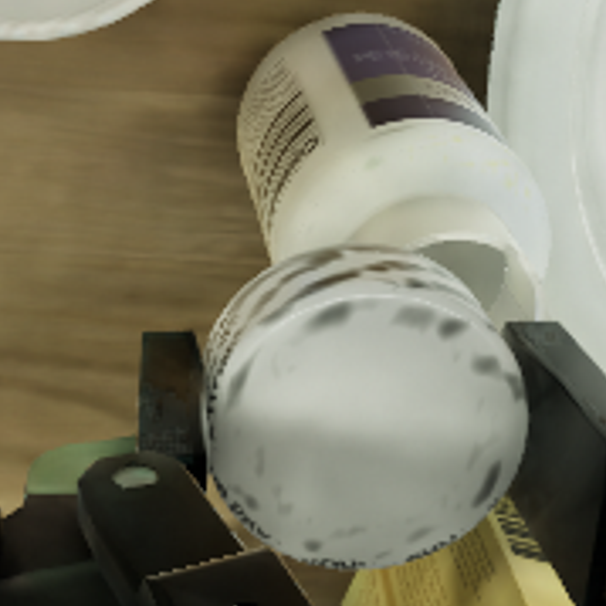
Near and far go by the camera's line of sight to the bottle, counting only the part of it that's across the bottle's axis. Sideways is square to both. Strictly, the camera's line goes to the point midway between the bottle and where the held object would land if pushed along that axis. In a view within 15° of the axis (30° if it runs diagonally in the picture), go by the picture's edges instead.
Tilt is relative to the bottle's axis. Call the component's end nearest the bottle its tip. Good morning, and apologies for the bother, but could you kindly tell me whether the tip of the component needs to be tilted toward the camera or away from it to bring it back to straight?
Toward
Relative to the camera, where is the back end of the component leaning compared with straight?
Toward the camera
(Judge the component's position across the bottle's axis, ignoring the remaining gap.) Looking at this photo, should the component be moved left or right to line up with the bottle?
It should be moved right.
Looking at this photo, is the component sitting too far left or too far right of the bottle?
It's sitting too far left.
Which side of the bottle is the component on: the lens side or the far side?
the lens side
